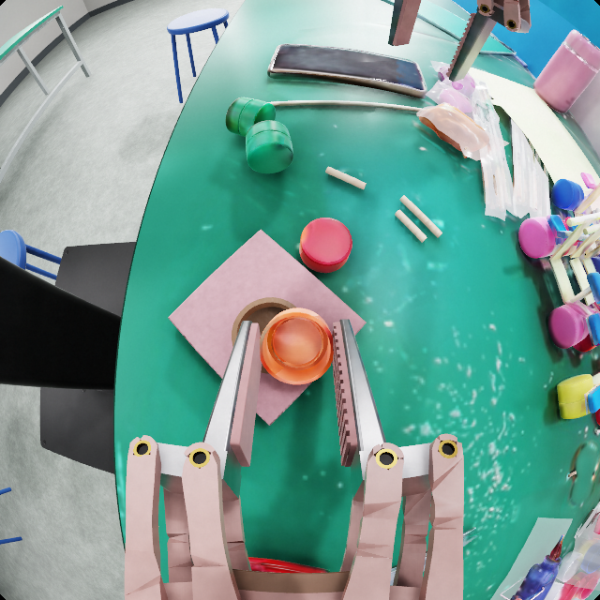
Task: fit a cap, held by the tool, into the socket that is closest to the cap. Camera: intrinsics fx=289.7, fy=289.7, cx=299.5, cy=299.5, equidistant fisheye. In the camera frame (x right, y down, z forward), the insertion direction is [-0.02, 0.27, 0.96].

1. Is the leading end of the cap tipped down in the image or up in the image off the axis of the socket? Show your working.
Leading end at (297, 341)
10 mm back along its center line: (297, 346)
If it were straight, that would be at (297, 338)
The difference has a component of 8.1 px down in the image
At about 2.23 px/mm, that's 8.1 / 2.23 = 3.6 mm
Its tail end leans asin(3.6 / 10) = 21° that way, so its leading end points up in the image
Answer: up
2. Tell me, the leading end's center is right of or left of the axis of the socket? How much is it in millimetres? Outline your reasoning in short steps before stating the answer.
Leading end at (297, 341), socket at (269, 334)
Gap along the axis ≈ 7.1 mm
Pushed straight in, it lands at (297, 343)
Its miss has a component of 28.0 px right
Scale that way ≈ 1.99 px/mm
Offset = 28.0 / 1.99 = 14.1 mm
Answer: 14.1 mm right
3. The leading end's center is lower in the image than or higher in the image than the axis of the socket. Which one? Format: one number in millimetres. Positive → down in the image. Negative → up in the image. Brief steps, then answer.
Leading end at (297, 341), socket at (269, 334)
Gap along the axis ≈ 7.1 mm
Pushed straight in, it lands at (297, 343)
Its miss has a component of 8.3 px down in the image
Scale that way ≈ 1.96 px/mm
Offset = 8.3 / 1.96 = 4.2 mm
Answer: 4.2
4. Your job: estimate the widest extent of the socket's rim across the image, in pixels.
67
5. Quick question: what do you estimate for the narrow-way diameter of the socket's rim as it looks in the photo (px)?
65
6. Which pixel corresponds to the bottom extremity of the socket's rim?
(269, 368)
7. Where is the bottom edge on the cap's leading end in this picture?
(297, 373)
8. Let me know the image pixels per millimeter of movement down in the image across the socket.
2.0
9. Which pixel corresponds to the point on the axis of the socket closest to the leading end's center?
(268, 332)
